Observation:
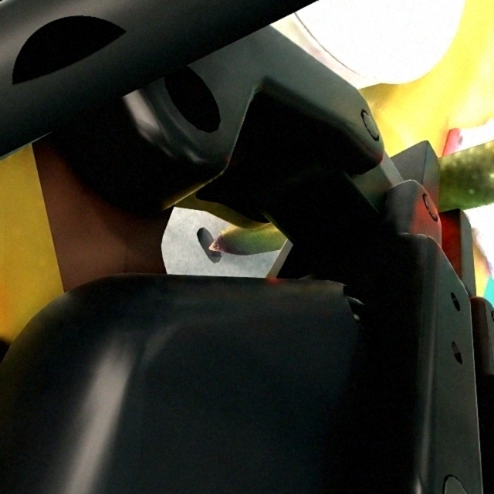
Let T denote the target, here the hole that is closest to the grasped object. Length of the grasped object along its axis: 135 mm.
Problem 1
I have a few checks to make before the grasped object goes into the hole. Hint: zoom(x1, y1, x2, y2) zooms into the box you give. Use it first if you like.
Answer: zoom(140, 200, 290, 350)
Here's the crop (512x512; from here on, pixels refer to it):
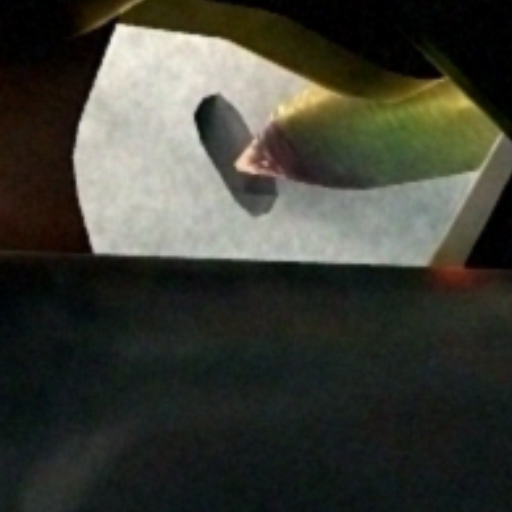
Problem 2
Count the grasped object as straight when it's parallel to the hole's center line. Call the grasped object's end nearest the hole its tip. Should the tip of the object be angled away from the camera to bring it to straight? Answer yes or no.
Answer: no
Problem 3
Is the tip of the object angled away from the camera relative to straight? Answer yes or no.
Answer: yes
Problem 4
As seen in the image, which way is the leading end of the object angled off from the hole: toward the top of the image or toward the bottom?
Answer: bottom
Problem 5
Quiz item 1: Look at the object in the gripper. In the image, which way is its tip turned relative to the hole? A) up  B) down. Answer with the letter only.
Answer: B
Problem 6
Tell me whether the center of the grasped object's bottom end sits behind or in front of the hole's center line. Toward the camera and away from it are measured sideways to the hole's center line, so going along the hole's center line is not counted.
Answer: In front
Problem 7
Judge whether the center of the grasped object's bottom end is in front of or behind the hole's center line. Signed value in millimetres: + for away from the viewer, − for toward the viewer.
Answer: -3.2
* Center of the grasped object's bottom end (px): (236, 167)
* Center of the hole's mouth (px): (236, 155)
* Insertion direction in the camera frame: [-0.64, -0.01, 0.77]
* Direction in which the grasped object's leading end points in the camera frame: [-0.58, 0.14, 0.80]
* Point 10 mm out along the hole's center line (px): (283, 156)
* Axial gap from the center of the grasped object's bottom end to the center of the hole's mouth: 4.5 mm
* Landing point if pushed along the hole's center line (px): (216, 166)
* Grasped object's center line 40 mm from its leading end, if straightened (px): (450, 172)
